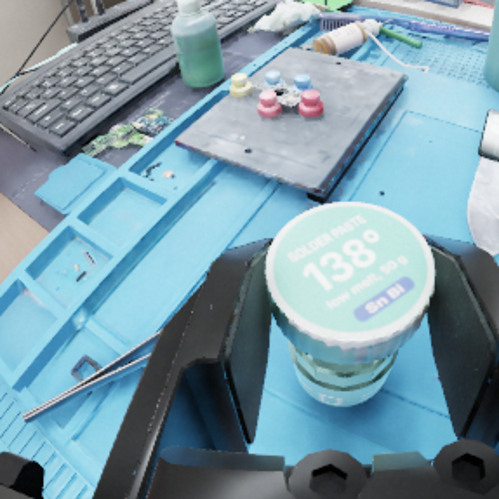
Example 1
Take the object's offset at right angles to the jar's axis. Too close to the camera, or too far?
Too close.
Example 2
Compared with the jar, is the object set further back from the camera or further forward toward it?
Further forward
